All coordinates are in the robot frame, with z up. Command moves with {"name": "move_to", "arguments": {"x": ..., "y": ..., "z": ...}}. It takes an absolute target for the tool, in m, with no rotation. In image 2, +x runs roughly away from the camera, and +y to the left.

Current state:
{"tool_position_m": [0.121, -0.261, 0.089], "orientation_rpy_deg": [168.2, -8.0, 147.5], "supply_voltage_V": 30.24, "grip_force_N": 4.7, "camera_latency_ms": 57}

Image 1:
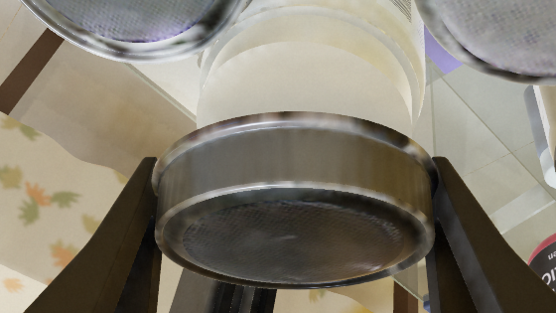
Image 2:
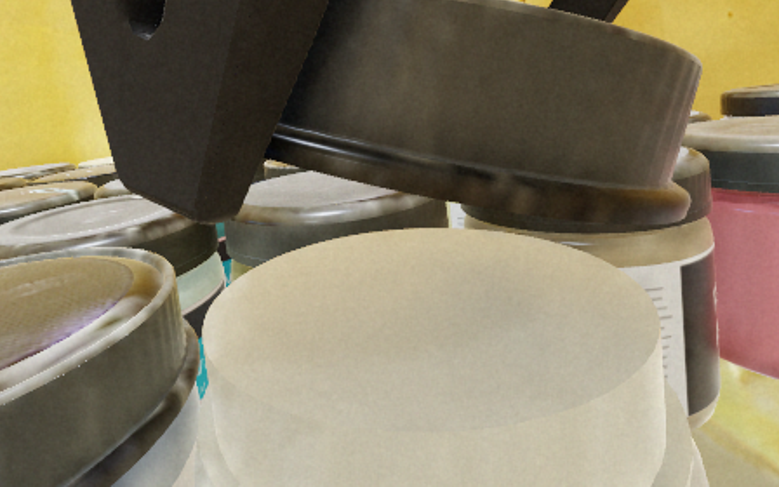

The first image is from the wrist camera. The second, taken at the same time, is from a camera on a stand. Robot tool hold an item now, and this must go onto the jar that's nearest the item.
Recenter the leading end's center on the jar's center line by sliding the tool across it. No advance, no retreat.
{"name": "move_to", "arguments": {"x": 0.120, "y": -0.261, "z": 0.089}}
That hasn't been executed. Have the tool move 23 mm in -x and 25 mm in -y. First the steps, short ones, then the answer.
Now at [0.121, -0.261, 0.089]
Move by [-0.023, -0.025, 0.000]
x: 0.121 - 0.023 = 0.098
y: -0.261 - 0.025 = -0.286
z: 0.089 + 0.000 = 0.089
Answer: {"name": "move_to", "arguments": {"x": 0.098, "y": -0.286, "z": 0.089}}
